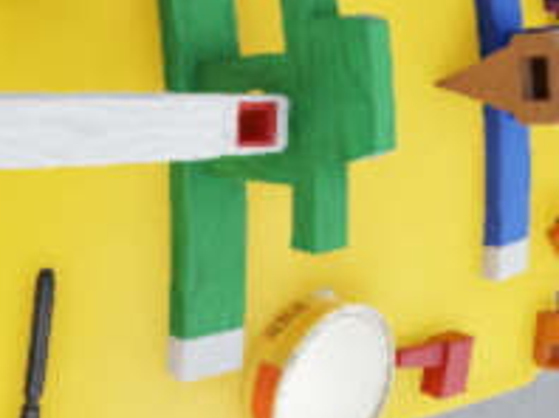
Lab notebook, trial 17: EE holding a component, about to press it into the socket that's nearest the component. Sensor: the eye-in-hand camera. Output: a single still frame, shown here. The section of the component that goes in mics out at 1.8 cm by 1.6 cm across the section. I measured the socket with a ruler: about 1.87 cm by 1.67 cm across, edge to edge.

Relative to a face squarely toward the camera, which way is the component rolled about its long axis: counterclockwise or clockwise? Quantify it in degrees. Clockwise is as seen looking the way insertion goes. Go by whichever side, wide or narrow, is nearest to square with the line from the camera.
Clockwise, 5°
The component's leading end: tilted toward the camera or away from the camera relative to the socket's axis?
Away
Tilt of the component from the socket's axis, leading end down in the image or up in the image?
Down
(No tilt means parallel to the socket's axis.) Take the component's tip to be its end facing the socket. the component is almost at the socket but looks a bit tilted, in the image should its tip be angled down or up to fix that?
its tip should be angled up.
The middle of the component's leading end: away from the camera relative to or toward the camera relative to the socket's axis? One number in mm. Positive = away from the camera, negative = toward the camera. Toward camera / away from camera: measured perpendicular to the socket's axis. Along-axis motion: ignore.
2.2
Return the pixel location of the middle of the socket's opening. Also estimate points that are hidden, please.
(534, 78)
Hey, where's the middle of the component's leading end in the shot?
(274, 121)
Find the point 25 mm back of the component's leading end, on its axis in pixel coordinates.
(225, 123)
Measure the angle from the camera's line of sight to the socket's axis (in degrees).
32°
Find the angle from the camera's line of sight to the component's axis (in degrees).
41°
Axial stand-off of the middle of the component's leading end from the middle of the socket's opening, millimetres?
Can't tell exactly at this size: about 161 to 205 mm. A closer look would help.
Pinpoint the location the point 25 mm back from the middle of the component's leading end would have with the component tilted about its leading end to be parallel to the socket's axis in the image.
(217, 129)
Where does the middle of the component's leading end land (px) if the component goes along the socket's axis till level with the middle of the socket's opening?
(530, 79)
